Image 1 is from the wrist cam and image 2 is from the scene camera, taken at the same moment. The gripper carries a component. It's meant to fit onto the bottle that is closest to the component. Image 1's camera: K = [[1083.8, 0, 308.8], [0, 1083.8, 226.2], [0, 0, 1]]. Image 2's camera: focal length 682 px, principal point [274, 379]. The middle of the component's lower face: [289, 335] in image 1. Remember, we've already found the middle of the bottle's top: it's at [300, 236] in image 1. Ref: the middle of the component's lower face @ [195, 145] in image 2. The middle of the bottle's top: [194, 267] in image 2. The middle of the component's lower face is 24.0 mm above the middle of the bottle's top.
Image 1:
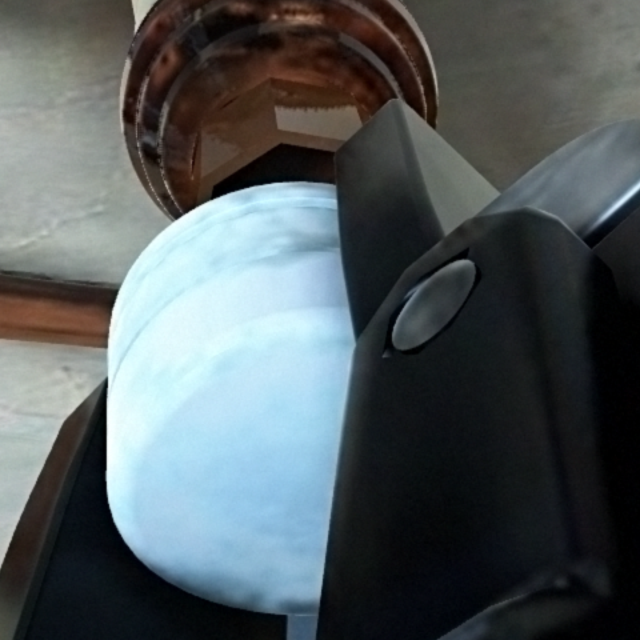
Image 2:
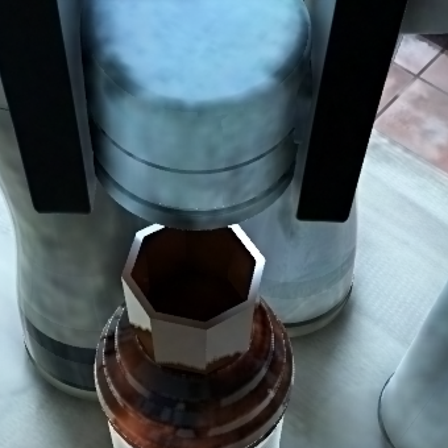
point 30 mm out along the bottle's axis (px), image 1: [327, 406]
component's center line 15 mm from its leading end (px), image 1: [310, 450]
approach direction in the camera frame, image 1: [-0.08, -0.45, 0.89]
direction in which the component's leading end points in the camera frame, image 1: [-0.12, -0.46, 0.88]
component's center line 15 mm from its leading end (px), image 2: [196, 57]
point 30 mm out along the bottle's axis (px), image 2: [192, 134]
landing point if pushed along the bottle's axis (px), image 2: [196, 248]
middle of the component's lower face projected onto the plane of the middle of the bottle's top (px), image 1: [274, 211]
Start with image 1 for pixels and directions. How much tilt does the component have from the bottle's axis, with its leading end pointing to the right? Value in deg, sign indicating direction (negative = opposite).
-2.2
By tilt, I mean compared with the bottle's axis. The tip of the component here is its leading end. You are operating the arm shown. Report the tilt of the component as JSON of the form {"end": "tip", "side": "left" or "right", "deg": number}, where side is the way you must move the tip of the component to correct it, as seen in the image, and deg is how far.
{"end": "tip", "side": "right", "deg": 2.2}
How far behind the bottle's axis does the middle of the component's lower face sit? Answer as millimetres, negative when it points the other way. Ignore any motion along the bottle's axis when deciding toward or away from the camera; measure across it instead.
-3.3
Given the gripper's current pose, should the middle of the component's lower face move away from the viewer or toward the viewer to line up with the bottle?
away
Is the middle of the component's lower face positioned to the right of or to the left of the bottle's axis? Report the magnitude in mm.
left, 2.3 mm
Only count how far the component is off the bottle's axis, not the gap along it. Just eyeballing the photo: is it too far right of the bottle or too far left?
It's too far left.
